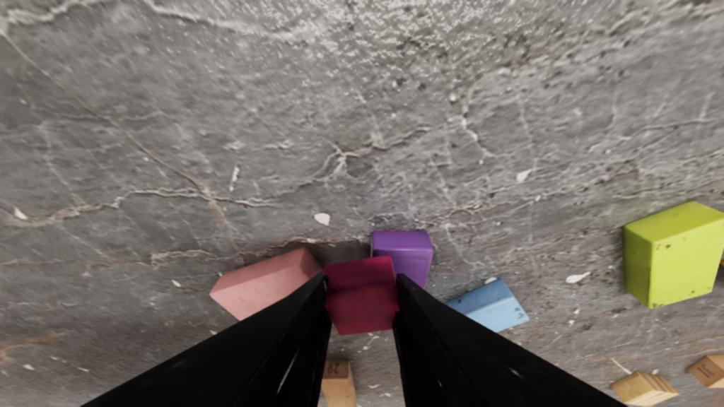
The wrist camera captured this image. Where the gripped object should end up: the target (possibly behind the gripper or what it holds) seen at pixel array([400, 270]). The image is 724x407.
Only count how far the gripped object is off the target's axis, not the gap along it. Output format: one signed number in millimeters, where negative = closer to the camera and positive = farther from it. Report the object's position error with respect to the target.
-5.1
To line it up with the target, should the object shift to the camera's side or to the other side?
the other side
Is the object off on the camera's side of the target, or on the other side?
the camera's side
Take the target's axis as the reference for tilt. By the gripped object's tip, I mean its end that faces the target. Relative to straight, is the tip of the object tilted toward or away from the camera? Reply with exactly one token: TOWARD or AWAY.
AWAY
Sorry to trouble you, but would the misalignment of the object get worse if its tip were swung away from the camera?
Yes
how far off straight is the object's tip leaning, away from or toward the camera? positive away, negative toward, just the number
+2°
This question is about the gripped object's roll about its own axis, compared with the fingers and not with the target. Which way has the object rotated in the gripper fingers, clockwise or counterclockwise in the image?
Counterclockwise
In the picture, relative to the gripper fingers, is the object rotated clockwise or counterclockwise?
It's rotated counterclockwise.
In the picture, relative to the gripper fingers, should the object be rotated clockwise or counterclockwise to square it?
It should be rotated clockwise.
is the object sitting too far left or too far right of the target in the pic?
too far left
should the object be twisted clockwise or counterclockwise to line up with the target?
clockwise
